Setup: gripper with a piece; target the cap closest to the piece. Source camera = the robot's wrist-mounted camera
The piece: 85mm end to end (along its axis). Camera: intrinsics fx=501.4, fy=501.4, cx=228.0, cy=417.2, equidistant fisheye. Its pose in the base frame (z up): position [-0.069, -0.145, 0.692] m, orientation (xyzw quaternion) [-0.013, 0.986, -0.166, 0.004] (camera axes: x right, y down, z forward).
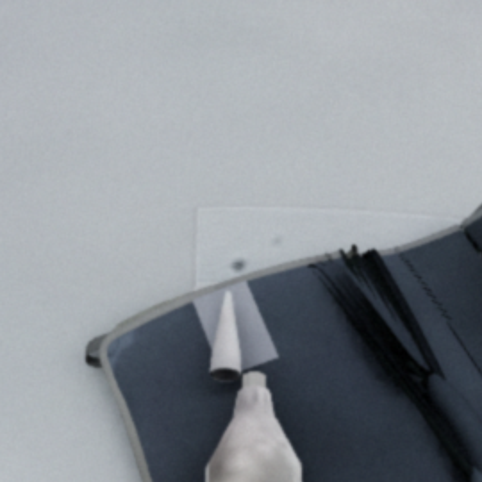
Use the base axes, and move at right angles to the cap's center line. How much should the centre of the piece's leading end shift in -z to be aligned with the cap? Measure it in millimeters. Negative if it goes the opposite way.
4.4
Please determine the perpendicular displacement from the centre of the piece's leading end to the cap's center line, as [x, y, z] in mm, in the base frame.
[14.2, 0.2, -4.4]
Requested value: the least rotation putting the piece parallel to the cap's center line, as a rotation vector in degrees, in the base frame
[-1, 0, 0]
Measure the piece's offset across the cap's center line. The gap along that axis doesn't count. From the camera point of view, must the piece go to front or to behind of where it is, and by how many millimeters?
To behind, 4.2 mm
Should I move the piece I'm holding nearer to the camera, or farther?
I should move it farther.
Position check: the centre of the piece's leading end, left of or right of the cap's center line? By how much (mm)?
14.3 mm right
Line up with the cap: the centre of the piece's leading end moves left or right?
Left
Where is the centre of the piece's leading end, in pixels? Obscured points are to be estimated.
x=253, y=377
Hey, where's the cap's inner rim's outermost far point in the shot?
x=225, y=380
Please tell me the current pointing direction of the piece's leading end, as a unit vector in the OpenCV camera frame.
[0.02, -0.92, 0.39]
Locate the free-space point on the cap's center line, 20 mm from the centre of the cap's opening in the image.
x=224, y=411
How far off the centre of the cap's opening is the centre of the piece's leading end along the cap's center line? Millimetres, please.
3.2 mm
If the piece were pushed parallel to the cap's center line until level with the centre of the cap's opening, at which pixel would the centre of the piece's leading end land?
x=253, y=371
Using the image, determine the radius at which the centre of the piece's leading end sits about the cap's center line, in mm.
14.9
